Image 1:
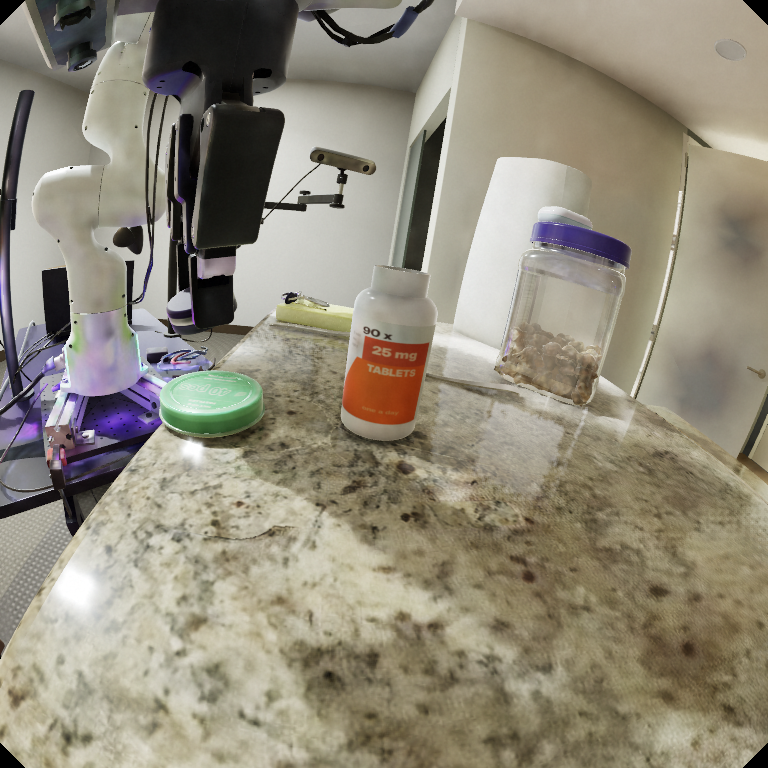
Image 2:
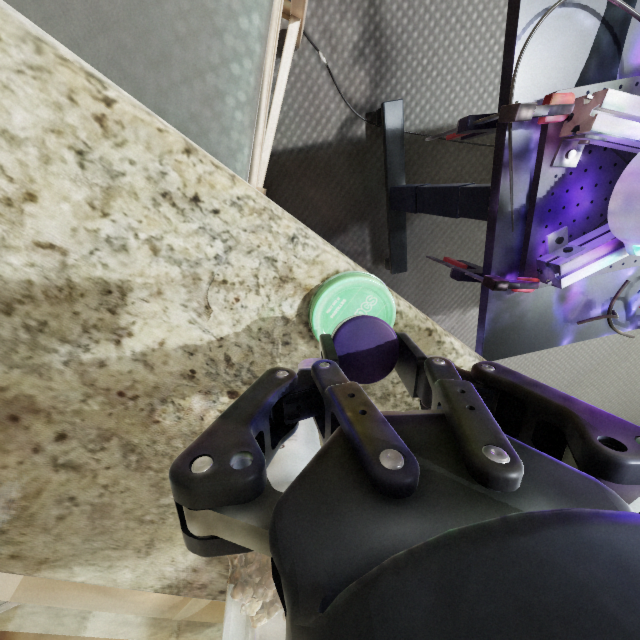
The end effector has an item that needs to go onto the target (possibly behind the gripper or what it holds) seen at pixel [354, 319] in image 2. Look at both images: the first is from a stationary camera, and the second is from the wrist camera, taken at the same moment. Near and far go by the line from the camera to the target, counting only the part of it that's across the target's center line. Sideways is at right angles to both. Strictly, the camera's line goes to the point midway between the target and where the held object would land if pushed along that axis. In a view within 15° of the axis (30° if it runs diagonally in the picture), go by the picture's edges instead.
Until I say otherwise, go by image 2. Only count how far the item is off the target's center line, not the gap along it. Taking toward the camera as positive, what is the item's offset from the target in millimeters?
9.8 mm
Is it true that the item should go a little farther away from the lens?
Yes
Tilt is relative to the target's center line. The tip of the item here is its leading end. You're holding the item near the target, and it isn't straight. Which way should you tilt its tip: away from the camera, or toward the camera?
toward
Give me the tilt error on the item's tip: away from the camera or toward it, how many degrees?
Away from the camera, 22°
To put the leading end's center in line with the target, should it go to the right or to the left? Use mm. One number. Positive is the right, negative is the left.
5.9
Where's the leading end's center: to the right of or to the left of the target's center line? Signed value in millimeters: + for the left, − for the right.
5.9
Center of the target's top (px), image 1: [211, 390]
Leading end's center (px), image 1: [205, 316]
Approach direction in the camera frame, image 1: [-0.15, 0.92, 0.37]
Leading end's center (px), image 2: [360, 346]
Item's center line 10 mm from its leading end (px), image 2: [364, 349]
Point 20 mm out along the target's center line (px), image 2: [361, 330]
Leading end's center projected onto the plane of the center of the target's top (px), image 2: [342, 313]
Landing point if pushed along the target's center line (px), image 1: [206, 398]
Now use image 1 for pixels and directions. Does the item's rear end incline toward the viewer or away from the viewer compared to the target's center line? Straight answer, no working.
Toward
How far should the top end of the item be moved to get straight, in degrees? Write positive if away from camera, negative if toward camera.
+11°
